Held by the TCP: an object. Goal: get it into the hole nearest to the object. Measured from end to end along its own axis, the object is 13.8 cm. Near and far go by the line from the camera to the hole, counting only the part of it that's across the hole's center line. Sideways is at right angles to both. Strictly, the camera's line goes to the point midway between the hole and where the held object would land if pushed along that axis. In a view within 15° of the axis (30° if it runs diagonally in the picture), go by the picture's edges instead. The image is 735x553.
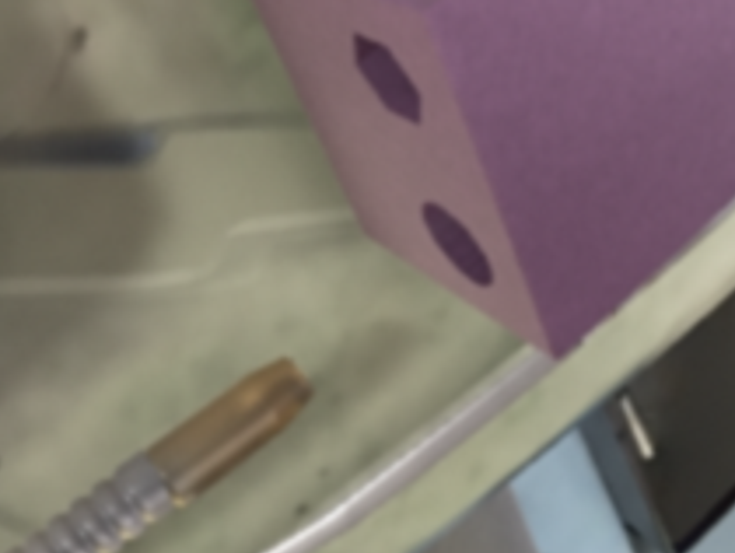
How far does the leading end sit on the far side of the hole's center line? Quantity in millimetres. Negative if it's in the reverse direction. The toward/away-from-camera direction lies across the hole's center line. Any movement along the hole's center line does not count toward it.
6
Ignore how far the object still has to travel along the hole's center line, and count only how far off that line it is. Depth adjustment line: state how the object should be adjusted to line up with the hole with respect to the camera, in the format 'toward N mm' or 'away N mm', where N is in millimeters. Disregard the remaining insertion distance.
toward 6 mm
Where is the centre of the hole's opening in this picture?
(456, 244)
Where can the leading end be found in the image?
(301, 373)
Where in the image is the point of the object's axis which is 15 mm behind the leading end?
(198, 453)
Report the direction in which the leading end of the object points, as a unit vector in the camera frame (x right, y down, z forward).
[0.78, -0.59, 0.22]
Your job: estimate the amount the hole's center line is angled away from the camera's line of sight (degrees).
71.2
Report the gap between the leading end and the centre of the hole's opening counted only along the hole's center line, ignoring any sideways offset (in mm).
22
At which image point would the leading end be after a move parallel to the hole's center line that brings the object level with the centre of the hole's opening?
(446, 257)
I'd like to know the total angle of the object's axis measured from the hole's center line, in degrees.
3.8
